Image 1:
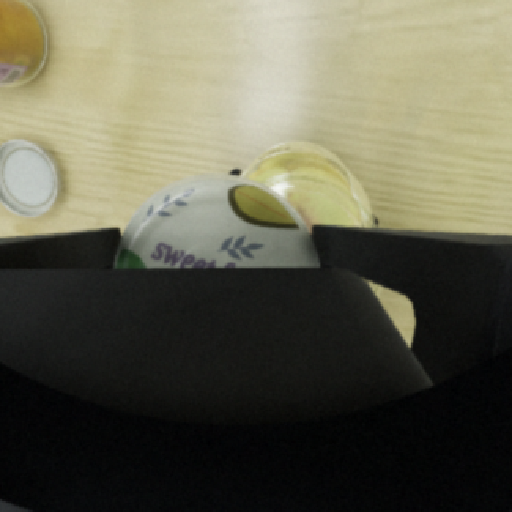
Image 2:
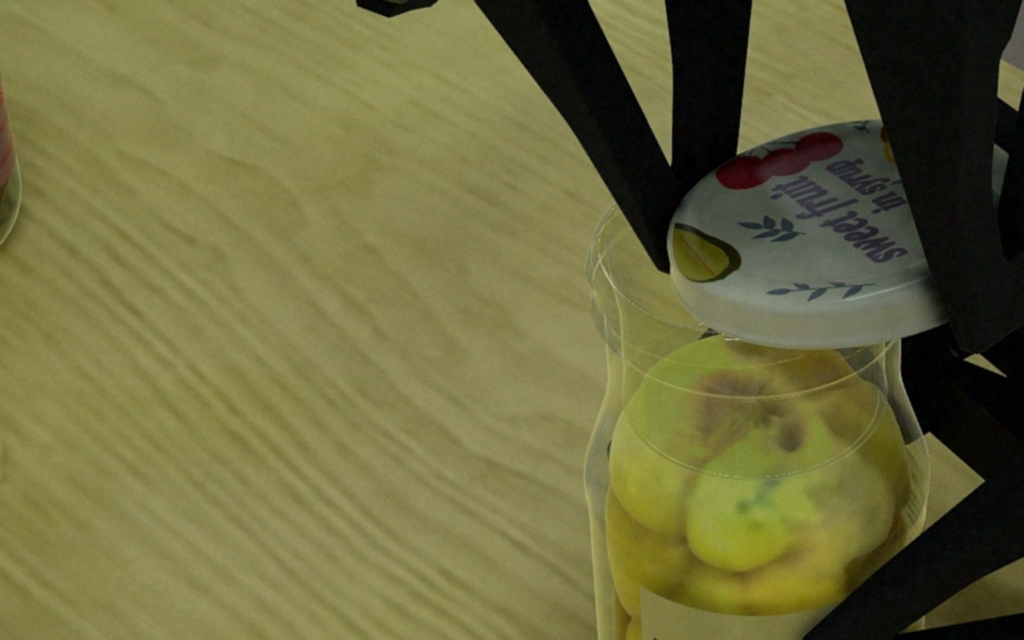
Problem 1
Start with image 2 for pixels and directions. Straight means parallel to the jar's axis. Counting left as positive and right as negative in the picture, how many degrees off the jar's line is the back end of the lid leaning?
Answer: 8°

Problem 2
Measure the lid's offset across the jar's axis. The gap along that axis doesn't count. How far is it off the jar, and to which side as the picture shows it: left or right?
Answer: 16.7 mm to the right

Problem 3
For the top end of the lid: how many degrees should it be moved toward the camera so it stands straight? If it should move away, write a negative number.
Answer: +6°

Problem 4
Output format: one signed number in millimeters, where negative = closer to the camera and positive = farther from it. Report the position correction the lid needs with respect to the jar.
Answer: 14.2
